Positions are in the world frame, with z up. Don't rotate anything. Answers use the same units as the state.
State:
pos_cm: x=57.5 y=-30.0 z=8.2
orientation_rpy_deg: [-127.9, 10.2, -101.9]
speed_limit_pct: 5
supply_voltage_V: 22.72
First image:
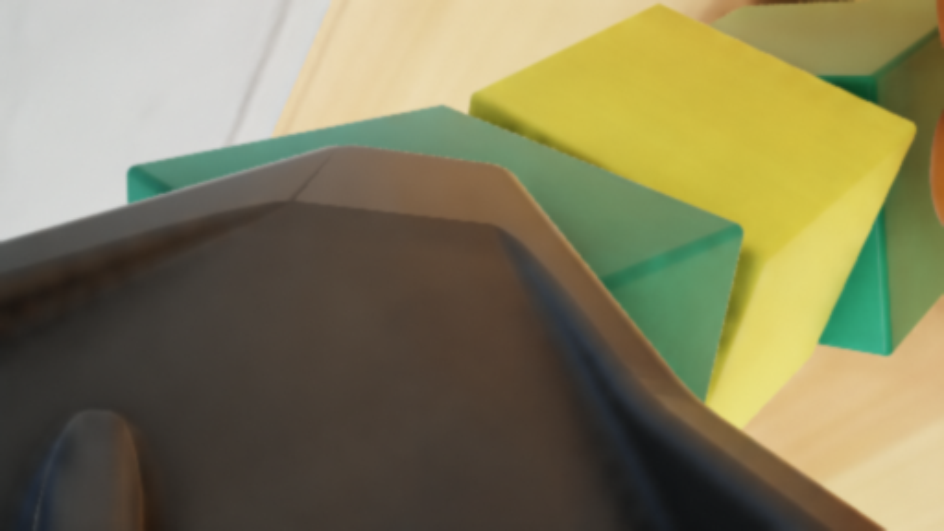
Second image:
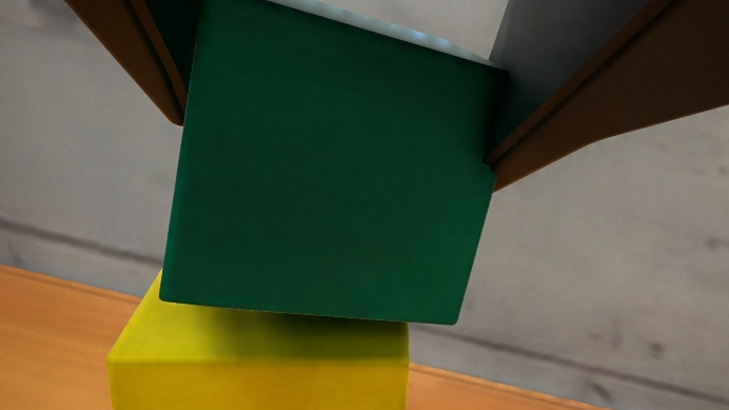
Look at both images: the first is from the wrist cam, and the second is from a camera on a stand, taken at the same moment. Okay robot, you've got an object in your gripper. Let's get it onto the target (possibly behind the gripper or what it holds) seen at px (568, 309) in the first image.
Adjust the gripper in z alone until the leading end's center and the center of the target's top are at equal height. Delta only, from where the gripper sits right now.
x=0.0 y=0.0 z=-0.5
